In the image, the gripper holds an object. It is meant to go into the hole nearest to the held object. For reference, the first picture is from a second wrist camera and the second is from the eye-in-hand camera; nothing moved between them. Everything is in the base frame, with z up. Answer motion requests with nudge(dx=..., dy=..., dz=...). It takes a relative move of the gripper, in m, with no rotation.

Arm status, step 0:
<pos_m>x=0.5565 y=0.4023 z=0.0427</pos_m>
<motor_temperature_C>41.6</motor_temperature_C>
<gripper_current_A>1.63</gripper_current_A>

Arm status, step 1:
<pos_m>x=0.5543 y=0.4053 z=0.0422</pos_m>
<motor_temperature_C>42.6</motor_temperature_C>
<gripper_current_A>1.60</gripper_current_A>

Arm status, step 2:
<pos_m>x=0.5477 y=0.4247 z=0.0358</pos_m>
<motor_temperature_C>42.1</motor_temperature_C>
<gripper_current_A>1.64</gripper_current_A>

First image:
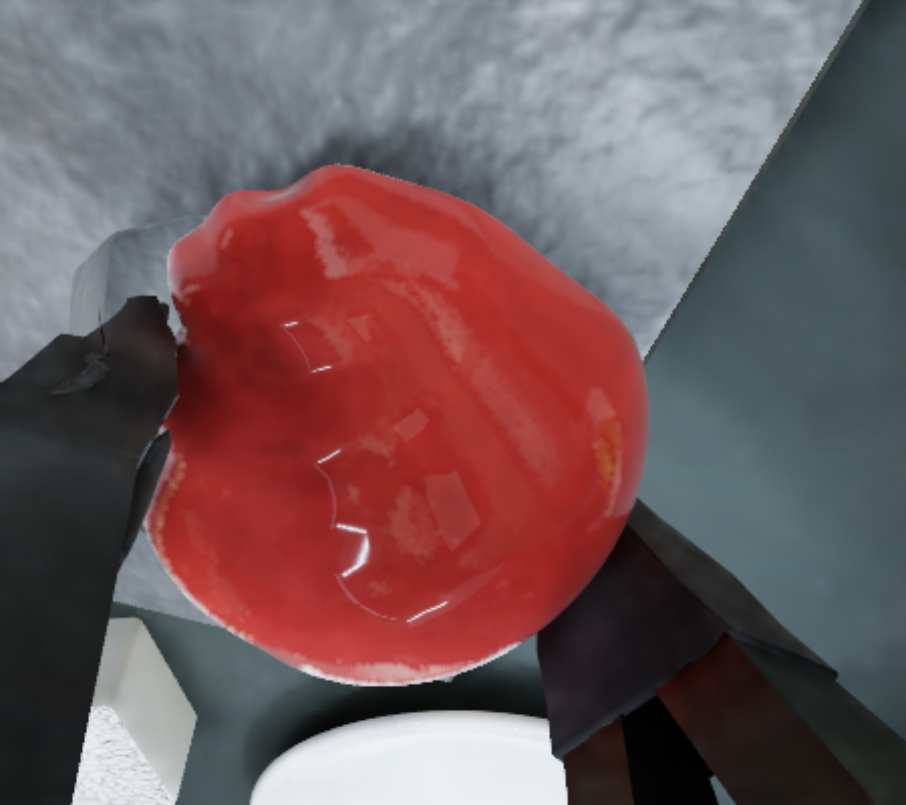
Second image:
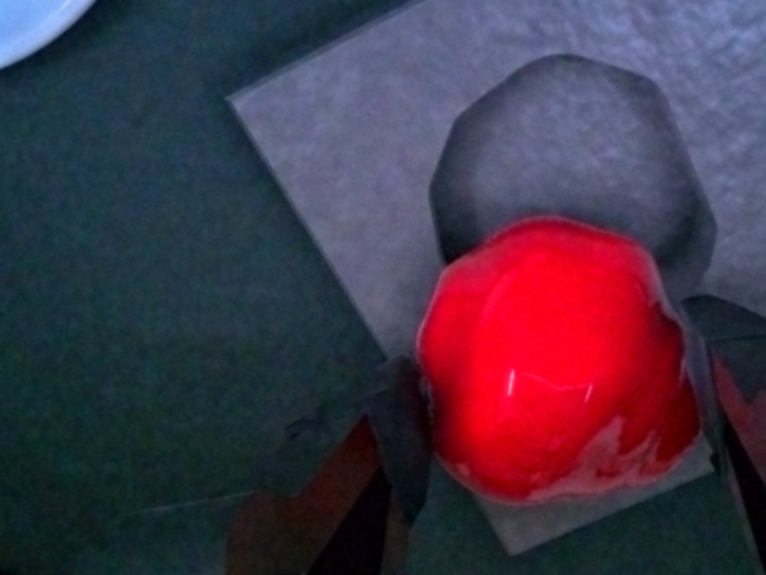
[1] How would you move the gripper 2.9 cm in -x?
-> nudge(dx=-0.0290, dy=0.0000, dz=0.0000)
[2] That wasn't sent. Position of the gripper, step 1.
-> x=0.5543 y=0.4053 z=0.0422
